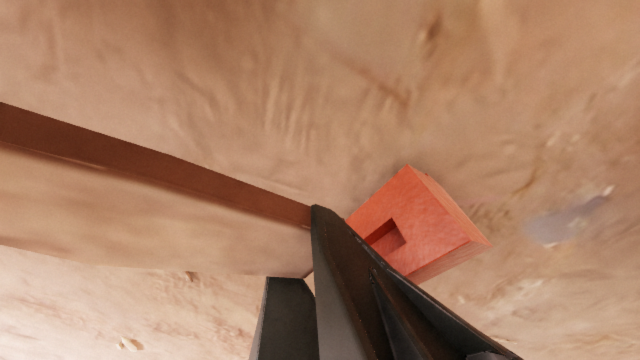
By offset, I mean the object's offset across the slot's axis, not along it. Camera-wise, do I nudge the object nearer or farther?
nearer
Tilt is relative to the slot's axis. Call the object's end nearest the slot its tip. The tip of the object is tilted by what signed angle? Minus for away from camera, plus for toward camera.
+3°
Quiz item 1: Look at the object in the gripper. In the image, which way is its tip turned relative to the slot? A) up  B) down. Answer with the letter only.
B
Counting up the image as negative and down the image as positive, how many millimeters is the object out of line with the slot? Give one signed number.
+3.7 mm
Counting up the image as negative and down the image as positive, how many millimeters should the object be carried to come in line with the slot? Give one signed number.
-3.7 mm
